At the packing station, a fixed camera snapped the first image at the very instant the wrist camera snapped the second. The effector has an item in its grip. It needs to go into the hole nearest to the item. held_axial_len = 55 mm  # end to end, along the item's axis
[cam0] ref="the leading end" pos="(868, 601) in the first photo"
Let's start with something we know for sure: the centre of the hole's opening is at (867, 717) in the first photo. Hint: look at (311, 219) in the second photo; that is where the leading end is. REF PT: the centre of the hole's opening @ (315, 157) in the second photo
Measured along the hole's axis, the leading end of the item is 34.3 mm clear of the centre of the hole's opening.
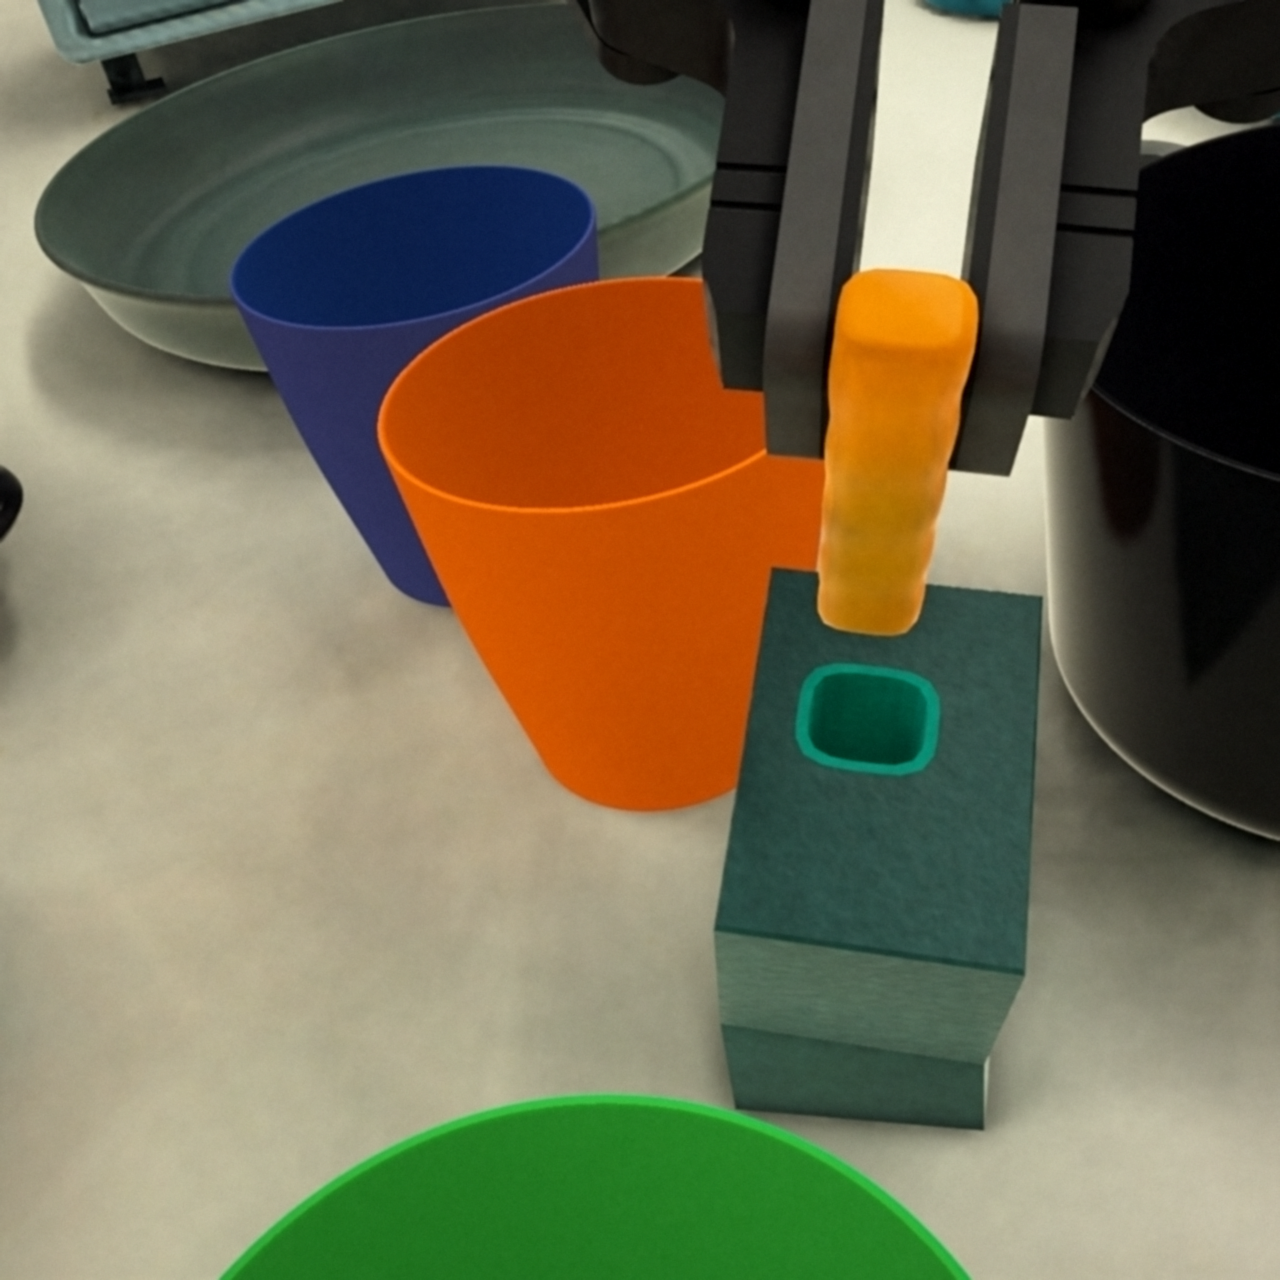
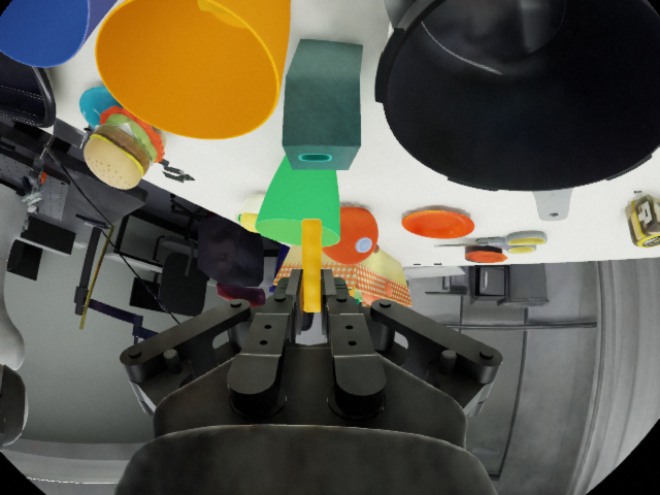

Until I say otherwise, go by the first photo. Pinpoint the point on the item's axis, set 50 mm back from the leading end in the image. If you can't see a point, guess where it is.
(900, 343)
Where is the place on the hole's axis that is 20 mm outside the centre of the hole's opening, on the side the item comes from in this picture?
(877, 639)
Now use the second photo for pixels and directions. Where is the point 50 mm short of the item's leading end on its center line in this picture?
(312, 302)
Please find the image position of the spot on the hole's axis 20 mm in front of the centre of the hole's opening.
(314, 193)
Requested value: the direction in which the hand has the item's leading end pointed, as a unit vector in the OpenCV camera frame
[0.01, -0.98, -0.20]
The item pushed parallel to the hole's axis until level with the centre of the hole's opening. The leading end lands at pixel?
(312, 159)
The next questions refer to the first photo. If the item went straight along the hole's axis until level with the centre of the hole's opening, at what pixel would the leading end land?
(851, 742)
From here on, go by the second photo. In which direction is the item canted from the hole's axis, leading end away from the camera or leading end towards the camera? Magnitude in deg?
towards, 8°
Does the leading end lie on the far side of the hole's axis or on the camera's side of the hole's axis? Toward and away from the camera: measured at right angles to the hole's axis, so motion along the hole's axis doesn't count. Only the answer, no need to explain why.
far side
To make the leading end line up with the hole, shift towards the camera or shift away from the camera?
towards
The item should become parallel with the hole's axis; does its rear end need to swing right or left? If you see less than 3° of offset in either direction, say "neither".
neither
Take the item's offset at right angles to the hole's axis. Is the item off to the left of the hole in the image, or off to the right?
It's off to the left.
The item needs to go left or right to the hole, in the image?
Right
